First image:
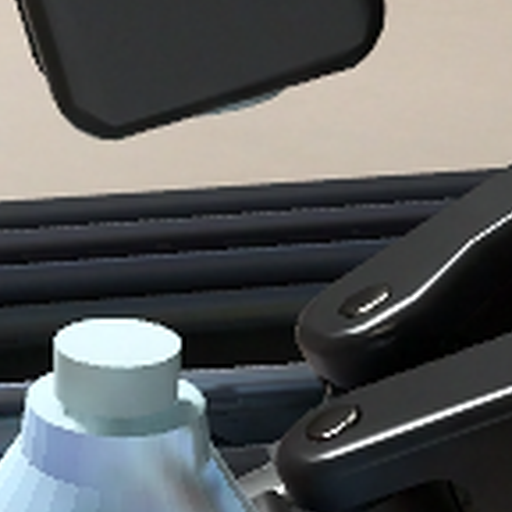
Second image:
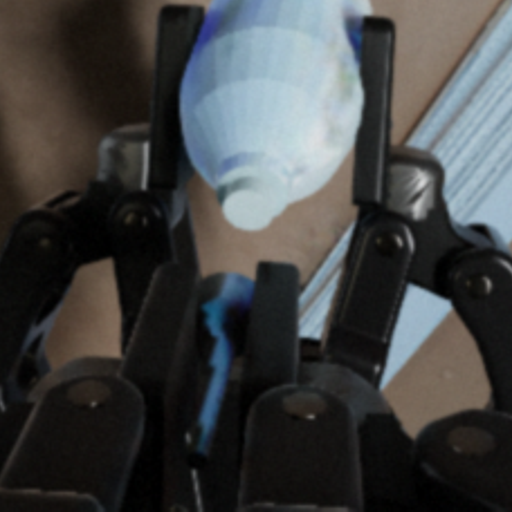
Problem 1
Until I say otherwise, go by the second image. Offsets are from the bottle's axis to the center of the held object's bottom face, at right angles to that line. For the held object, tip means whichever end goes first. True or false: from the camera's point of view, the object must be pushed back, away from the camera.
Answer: False
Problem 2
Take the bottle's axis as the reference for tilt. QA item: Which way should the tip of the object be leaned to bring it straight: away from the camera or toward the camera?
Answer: The tip should be leaned 7.8° toward the camera.
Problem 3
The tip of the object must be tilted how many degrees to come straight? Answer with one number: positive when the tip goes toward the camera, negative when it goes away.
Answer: +7.8°
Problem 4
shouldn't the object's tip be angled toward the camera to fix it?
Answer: yes
